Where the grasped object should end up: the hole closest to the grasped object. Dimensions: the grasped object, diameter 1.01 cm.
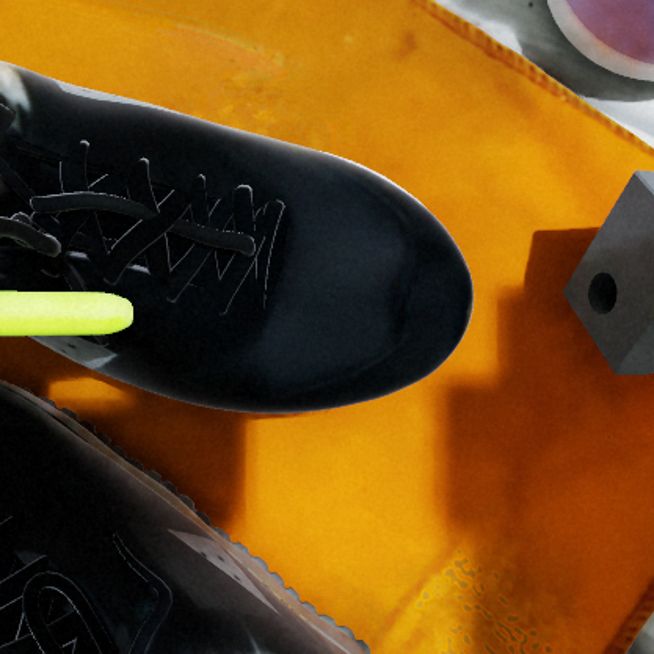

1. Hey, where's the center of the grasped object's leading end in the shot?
[129, 313]

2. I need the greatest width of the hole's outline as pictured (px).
42

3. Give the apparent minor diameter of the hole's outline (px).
28

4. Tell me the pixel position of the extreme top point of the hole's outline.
[602, 271]

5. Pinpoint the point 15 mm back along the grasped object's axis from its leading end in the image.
[68, 313]

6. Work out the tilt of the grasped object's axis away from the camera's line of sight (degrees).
69

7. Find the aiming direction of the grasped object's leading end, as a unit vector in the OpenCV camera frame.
[0.85, 0.01, 0.53]

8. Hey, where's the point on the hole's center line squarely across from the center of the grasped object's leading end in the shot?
[129, 282]

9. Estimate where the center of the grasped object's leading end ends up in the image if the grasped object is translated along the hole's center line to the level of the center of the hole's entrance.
[609, 319]

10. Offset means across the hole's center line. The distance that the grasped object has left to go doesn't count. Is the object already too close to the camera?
Yes

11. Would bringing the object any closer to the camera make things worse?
Yes

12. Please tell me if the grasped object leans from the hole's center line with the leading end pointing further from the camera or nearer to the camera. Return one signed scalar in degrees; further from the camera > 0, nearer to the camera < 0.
17

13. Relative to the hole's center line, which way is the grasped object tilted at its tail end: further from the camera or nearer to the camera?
Nearer

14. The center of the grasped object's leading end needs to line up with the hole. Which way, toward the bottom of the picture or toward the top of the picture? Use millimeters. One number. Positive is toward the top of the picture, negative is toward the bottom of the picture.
8

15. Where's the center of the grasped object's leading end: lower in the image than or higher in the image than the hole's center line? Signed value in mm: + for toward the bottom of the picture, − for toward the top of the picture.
8

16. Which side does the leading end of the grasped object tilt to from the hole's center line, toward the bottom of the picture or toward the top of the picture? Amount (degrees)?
0 degrees

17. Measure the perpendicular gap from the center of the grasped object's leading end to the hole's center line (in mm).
8
